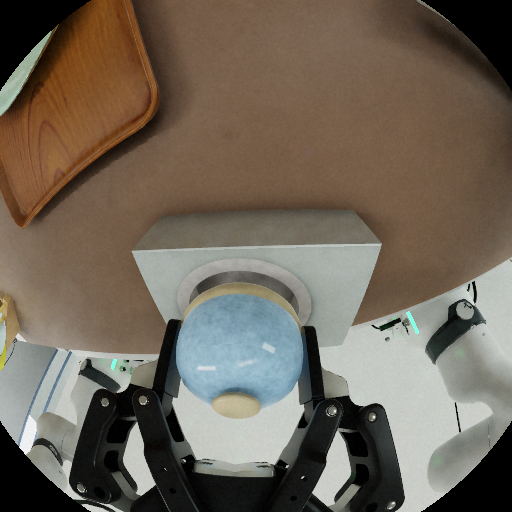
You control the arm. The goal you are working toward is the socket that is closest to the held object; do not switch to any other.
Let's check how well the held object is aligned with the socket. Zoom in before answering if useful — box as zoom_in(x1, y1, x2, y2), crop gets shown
zoom_in(120, 230, 340, 450)
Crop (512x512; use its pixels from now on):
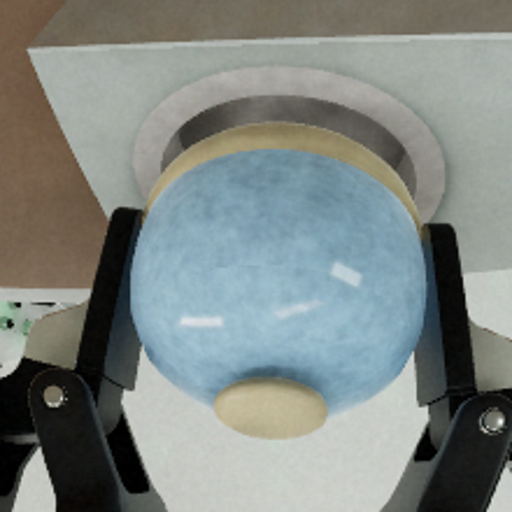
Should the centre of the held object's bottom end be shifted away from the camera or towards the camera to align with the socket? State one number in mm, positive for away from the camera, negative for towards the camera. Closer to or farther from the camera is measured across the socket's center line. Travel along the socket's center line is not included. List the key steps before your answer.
Leading end at [282, 233], socket at [287, 194]
Gap along the axis ≈ 12.5 mm
Pushed straight in, it lands at [285, 194]
Its miss has a component of 0.4 px away from the camera
Scale that way ≈ 2.4 px/mm
Offset = 0.4 / 2.4 = 0.2 mm
Answer: -0.2
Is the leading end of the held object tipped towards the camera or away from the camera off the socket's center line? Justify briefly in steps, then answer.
If it were straight, the held object would be seen about 56° from end-on
It's seen about 40° from end-on
Its rear end leans 56 - 40 = 16° towards the camera, so its leading end points away from the camera
Answer: Away
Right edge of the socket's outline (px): [412, 202]
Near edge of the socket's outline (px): [296, 95]
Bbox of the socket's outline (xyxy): [160, 94, 415, 260]
